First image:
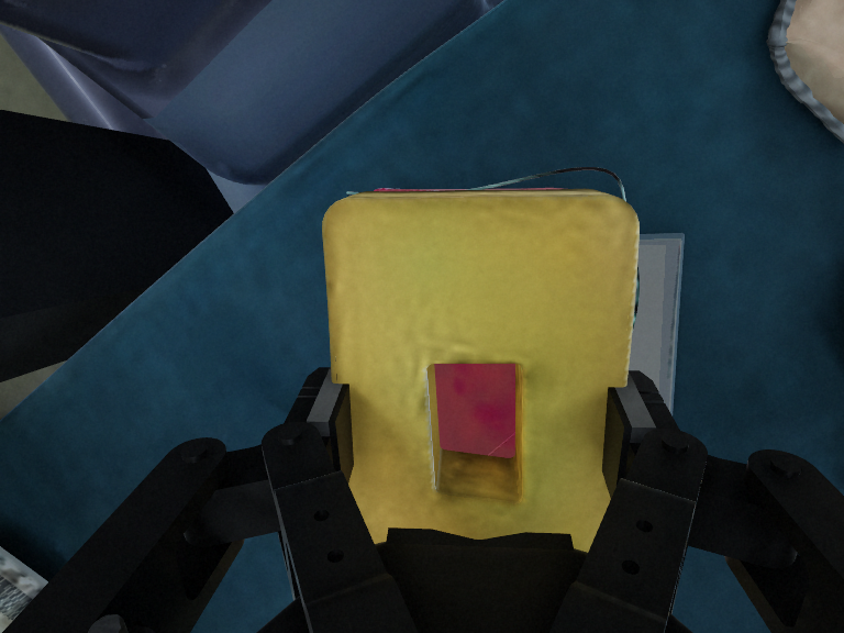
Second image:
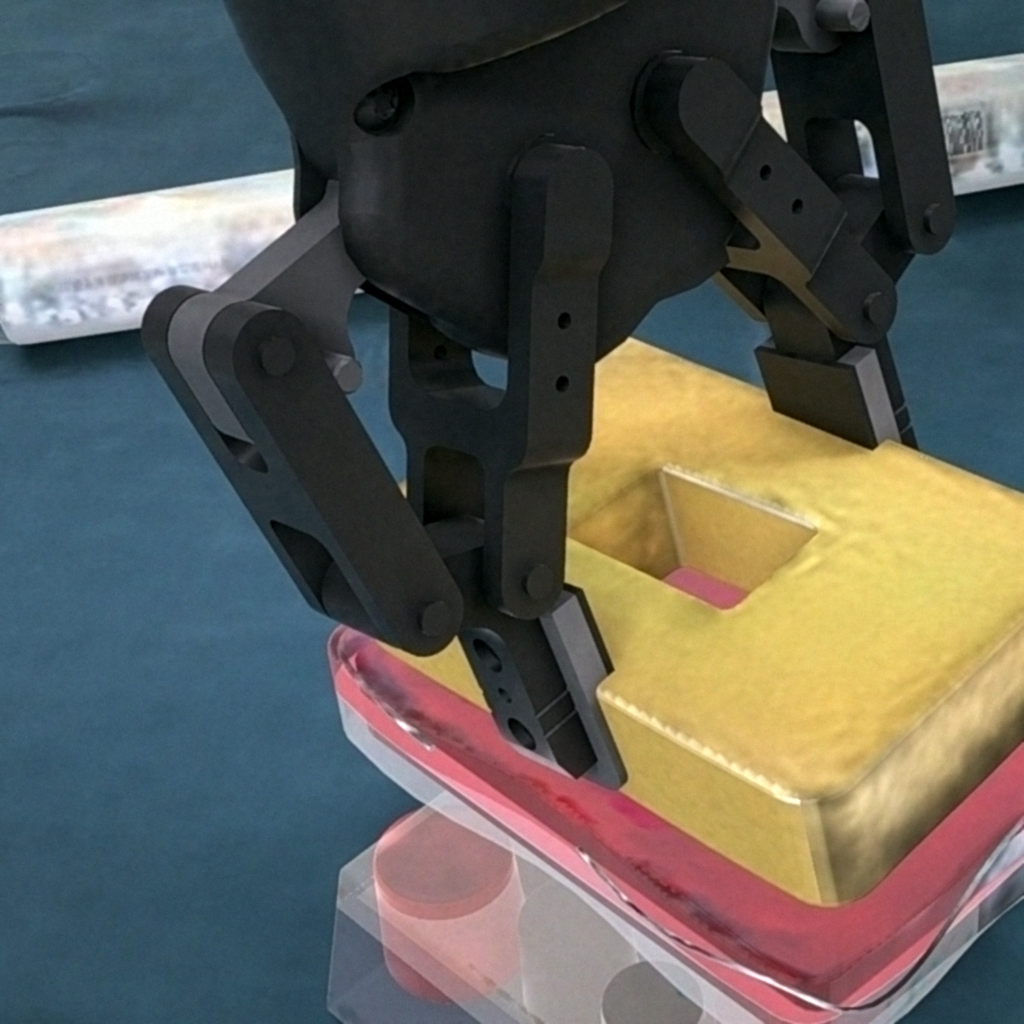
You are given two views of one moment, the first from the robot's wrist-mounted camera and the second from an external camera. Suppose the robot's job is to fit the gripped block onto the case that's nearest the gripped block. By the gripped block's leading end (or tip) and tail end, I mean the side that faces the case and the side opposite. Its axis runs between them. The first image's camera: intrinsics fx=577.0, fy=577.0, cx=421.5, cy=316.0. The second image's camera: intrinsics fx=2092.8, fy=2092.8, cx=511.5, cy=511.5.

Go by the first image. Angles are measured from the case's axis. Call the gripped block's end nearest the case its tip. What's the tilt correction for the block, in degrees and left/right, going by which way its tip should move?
7° right
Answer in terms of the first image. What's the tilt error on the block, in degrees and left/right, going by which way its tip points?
7° left
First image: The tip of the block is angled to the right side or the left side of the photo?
It is angled to the left side.
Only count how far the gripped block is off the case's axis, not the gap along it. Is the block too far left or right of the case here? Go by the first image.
left
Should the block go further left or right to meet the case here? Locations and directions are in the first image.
right
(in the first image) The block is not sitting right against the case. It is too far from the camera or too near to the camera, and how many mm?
Too near to the camera, by 5.2 mm.
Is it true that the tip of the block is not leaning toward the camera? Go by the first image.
No
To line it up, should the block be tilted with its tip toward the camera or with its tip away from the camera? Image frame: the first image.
Tilt it 4° with its tip away from the camera.
